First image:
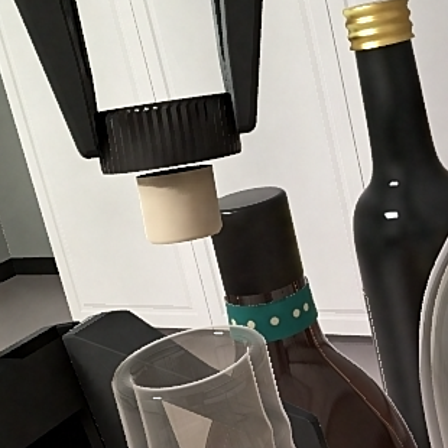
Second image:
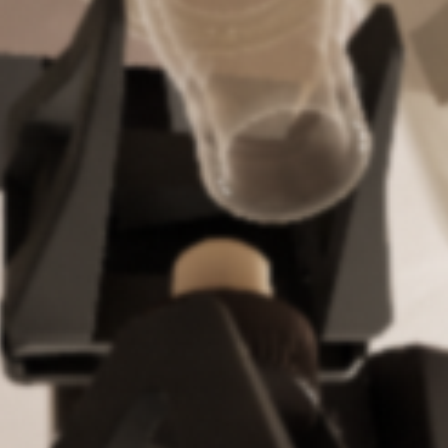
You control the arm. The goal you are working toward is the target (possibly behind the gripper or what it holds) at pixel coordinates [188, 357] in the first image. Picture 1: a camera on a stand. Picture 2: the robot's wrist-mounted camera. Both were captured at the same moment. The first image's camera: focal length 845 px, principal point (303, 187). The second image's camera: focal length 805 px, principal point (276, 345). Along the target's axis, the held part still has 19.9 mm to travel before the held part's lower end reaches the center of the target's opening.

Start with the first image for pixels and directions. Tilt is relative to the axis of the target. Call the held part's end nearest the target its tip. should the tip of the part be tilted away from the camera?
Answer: yes
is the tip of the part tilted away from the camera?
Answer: no
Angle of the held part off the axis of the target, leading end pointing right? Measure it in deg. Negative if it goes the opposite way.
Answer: -4.7
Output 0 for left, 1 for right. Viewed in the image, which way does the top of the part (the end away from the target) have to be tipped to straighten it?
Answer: 0
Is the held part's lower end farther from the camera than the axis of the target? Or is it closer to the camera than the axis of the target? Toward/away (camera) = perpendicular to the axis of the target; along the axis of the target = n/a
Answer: Farther
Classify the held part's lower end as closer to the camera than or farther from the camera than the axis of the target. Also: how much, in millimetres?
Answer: 14 mm farther
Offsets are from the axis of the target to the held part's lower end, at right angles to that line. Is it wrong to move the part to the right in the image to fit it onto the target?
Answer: Yes
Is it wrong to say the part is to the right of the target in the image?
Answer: No
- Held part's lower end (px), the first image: (185, 236)
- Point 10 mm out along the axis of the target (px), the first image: (176, 309)
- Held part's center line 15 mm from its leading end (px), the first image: (173, 163)
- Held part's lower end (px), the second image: (221, 269)
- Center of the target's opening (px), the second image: (287, 163)
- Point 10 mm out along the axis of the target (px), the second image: (298, 204)
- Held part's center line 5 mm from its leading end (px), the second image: (221, 293)
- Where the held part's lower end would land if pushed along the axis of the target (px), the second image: (206, 181)
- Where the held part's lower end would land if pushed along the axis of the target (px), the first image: (208, 326)
